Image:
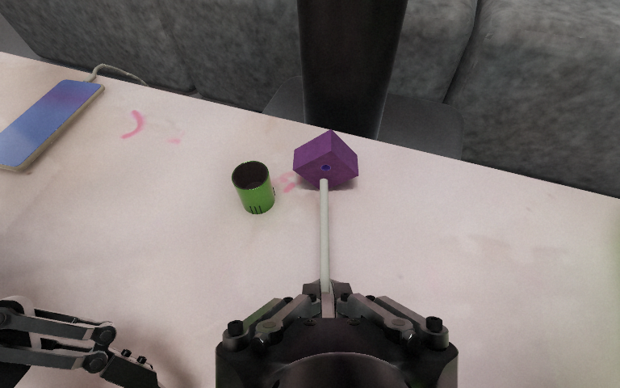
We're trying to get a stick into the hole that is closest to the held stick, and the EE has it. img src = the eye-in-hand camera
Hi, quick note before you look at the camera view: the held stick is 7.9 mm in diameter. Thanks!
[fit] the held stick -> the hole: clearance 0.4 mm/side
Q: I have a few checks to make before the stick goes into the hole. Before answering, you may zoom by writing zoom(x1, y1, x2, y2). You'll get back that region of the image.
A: zoom(270, 140, 370, 240)
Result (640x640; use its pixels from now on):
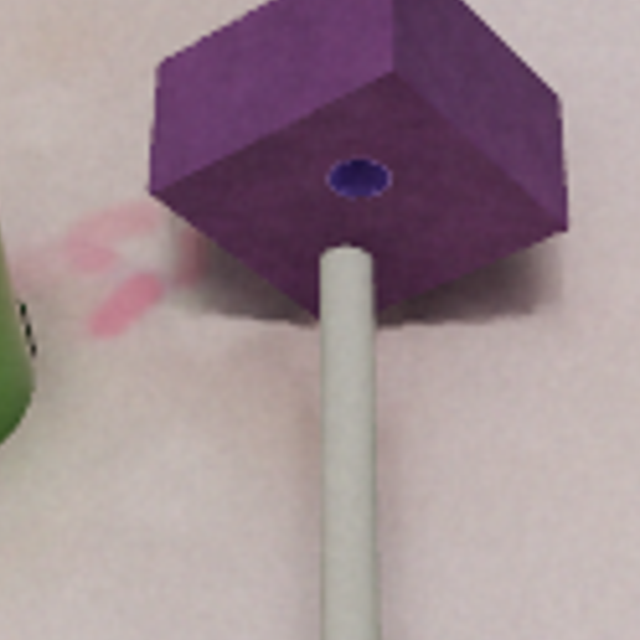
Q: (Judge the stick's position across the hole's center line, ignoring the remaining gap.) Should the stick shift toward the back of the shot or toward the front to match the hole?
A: Toward the front
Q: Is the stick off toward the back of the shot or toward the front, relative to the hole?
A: Toward the back
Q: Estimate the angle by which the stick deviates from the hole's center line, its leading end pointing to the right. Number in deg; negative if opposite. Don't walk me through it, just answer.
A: -1
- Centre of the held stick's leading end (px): (346,260)
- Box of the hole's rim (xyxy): [330, 160, 388, 196]
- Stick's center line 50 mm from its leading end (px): (349,564)
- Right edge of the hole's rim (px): (388,178)
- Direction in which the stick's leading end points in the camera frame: [0.02, -0.84, 0.54]
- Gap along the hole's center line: 13 mm
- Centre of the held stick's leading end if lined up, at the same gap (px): (359,247)
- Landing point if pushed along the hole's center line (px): (346,192)
